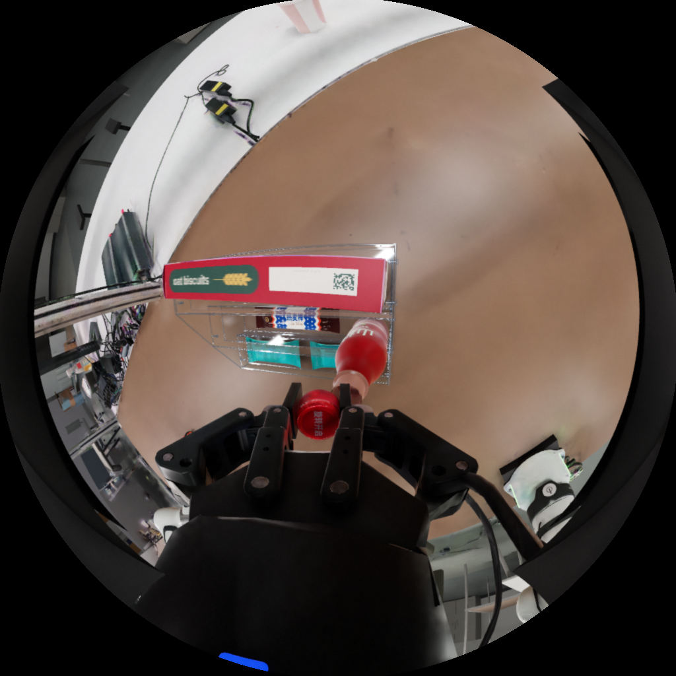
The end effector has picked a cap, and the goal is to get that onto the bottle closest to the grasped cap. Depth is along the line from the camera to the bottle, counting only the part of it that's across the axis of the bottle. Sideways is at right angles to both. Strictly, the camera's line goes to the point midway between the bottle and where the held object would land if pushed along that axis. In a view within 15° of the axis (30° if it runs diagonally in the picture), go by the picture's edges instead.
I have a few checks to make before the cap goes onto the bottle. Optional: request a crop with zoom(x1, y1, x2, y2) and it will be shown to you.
zoom(280, 350, 400, 470)
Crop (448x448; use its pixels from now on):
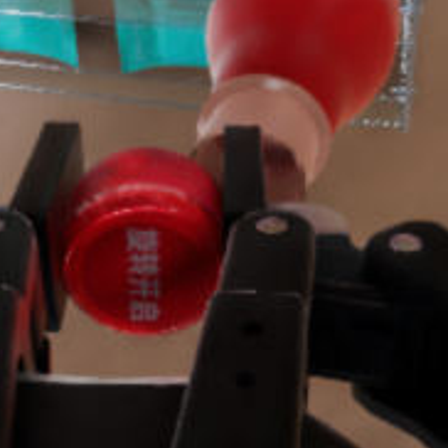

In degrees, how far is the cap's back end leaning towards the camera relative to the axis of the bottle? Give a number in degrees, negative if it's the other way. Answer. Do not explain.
9

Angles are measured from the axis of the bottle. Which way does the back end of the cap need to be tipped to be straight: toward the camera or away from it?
The back end needs to be tipped away from the camera.

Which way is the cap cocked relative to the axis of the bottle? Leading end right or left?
left

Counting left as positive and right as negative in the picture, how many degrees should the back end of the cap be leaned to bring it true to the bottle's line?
12°

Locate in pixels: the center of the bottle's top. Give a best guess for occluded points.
(246, 180)

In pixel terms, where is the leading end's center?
(149, 215)

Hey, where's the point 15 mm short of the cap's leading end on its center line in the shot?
(144, 261)

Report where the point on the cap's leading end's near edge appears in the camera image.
(176, 149)

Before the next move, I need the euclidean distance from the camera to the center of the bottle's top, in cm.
17.1 cm

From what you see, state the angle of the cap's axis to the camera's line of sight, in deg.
30 deg

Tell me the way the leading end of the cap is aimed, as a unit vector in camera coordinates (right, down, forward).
[-0.02, -0.23, 0.97]

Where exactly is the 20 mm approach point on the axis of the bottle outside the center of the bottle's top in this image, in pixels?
(222, 238)

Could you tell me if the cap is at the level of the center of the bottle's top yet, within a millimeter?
no

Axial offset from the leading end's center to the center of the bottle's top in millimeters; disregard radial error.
19.1 mm

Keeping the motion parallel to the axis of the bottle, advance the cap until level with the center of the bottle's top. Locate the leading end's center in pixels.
(178, 163)

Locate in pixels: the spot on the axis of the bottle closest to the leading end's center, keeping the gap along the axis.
(223, 235)

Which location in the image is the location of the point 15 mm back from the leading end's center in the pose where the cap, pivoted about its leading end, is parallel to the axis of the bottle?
(121, 264)
